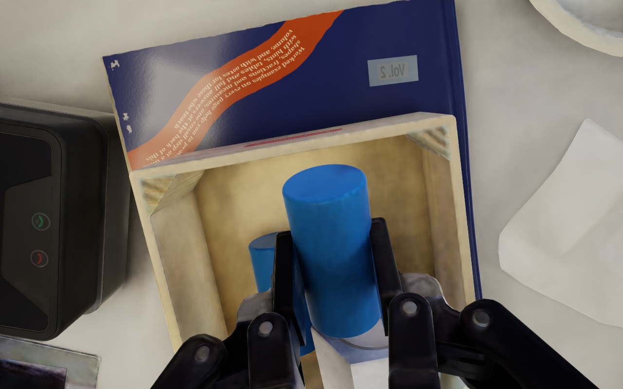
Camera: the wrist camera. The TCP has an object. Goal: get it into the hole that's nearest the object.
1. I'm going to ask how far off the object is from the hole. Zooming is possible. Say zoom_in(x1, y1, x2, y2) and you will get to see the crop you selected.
zoom_in(220, 119, 490, 389)
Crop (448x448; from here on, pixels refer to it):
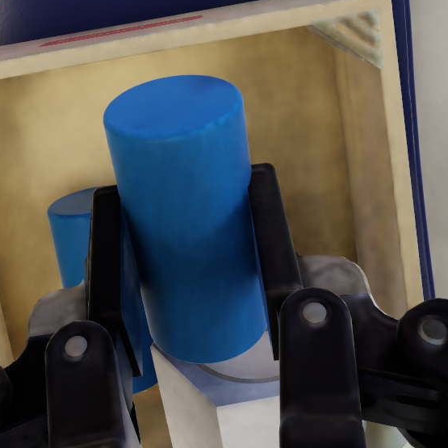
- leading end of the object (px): [208, 320]
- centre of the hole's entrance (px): [254, 326]
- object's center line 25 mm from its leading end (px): [194, 238]
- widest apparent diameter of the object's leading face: 120 px
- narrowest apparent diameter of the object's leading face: 84 px
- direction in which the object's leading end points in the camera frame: [0.17, 0.88, 0.45]
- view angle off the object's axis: 48 degrees
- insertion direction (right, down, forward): [0.17, 0.88, 0.44]
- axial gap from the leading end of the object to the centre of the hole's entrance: 7 mm
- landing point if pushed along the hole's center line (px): [212, 343]
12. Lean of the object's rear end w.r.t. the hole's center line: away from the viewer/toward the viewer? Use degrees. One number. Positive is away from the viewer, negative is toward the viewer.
-1
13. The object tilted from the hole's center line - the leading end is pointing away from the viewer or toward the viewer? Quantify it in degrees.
1 degree away
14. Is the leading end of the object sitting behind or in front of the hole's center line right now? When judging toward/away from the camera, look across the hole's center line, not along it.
in front
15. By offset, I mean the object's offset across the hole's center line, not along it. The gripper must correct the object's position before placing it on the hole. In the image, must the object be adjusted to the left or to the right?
To the right
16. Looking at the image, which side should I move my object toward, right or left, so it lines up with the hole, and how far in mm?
Right, 11 mm
